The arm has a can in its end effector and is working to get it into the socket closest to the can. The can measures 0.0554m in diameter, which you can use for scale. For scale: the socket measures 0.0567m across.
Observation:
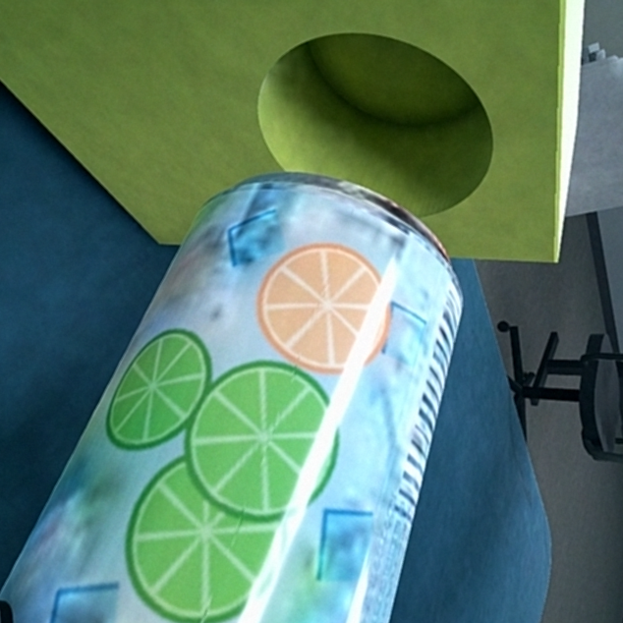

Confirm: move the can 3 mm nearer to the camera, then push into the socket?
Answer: Not yet. That move goes the wrong way. Shift the can 3 mm further from the camera. Then slide it straight in.
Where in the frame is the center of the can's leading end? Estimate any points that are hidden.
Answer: [332, 255]
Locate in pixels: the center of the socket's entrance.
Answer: [369, 143]
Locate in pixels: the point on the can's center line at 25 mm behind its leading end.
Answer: [292, 363]
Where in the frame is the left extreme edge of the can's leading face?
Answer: [219, 213]
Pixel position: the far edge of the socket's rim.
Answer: [346, 210]
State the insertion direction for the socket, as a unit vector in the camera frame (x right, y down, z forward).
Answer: [0.30, -0.86, 0.41]
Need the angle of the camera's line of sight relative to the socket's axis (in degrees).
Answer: 47
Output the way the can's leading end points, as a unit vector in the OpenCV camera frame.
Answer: [0.32, -0.86, 0.40]
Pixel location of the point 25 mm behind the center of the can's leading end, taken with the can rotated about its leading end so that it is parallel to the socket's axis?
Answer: [293, 364]
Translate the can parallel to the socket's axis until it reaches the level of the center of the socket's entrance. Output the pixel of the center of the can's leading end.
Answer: [374, 134]
